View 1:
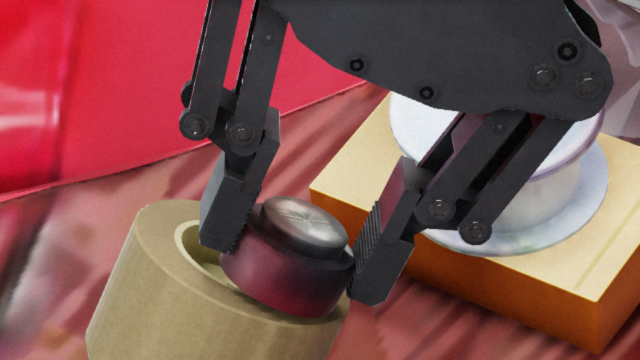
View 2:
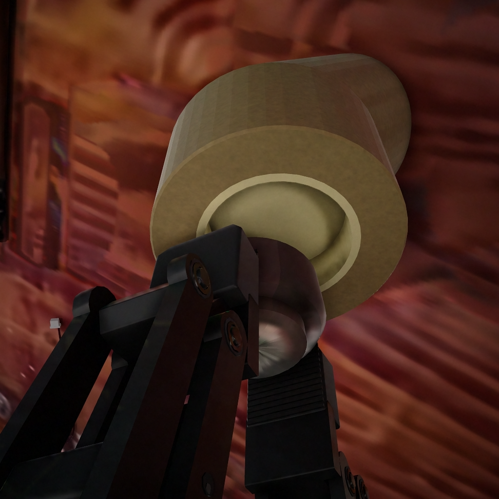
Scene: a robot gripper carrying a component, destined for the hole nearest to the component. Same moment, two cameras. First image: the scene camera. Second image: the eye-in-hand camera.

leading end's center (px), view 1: (276, 282)
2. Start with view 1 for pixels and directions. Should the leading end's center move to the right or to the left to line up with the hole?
left
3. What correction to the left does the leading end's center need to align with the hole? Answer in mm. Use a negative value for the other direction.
9.0
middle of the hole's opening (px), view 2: (278, 244)
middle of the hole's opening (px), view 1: (243, 260)
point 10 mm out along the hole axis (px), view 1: (260, 224)
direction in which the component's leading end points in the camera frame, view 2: [0.00, -0.65, 0.76]
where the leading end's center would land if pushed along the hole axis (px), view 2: (252, 281)
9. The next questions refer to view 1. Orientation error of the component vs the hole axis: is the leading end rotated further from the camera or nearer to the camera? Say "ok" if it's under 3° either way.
ok
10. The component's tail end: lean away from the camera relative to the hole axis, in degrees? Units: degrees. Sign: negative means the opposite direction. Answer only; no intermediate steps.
0
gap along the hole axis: 1.9 mm
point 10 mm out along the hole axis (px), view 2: (279, 276)
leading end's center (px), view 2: (252, 287)
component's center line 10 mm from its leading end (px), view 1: (294, 245)
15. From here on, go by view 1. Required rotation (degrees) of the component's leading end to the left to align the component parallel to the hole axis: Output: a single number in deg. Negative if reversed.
-1
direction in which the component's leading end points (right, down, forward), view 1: [-0.41, 0.84, 0.36]
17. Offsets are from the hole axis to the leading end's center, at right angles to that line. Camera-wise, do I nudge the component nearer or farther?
farther
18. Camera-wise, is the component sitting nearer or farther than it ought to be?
nearer
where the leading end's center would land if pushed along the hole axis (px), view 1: (273, 289)
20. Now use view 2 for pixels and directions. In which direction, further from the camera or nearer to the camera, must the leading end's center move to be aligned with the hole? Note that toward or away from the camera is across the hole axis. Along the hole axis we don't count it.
nearer
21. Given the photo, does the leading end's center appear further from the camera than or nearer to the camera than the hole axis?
further
